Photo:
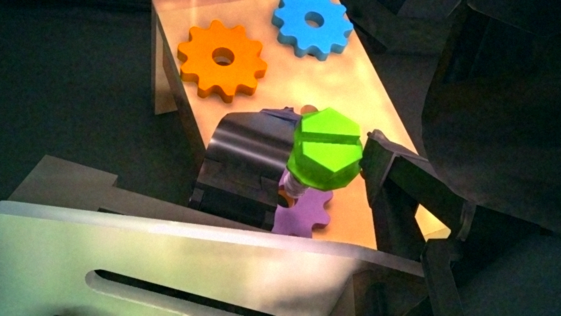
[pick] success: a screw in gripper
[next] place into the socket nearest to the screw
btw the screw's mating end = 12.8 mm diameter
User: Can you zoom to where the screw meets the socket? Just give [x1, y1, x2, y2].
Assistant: [240, 120, 360, 240]
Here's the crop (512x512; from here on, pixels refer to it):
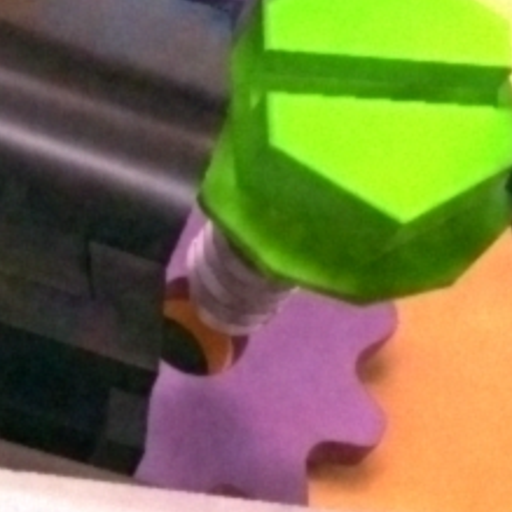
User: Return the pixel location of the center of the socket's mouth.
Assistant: [197, 324]
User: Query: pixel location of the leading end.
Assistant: [231, 290]
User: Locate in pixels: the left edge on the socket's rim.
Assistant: [145, 320]
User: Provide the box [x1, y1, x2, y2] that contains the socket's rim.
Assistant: [146, 275, 247, 374]
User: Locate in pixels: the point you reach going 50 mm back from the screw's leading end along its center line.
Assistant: [366, 124]
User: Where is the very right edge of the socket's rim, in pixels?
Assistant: [249, 329]
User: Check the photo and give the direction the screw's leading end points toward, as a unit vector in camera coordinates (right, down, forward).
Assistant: [-0.23, 0.36, 0.90]
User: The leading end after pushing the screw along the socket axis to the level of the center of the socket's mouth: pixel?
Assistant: [185, 360]
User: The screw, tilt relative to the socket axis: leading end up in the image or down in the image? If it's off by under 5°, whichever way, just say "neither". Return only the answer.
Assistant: neither
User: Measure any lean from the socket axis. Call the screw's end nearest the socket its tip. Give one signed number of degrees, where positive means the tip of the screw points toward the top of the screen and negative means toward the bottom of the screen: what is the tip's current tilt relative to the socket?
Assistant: 4
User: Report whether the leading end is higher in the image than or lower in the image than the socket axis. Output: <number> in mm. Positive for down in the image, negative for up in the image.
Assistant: +4.9
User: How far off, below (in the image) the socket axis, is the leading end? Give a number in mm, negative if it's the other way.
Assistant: +4.9
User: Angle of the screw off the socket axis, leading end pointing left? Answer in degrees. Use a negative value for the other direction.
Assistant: +1
